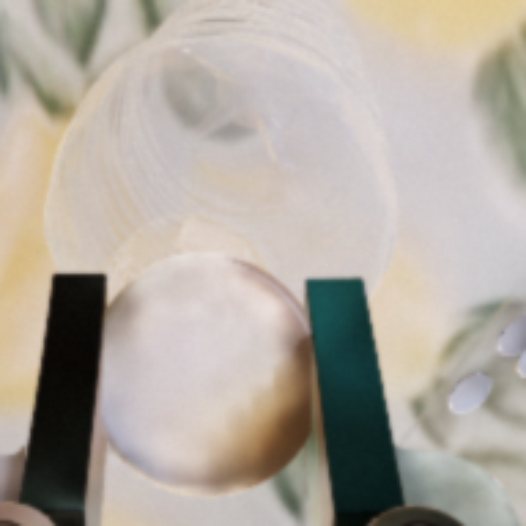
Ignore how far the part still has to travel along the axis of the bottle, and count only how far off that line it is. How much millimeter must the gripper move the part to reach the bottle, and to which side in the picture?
4 mm to the left
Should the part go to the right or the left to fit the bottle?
It should go to the left.
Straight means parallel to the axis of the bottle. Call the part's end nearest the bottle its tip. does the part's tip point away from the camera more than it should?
yes
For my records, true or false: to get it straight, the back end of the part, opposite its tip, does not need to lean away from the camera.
False
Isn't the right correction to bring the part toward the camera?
Yes
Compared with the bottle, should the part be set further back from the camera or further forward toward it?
Further forward
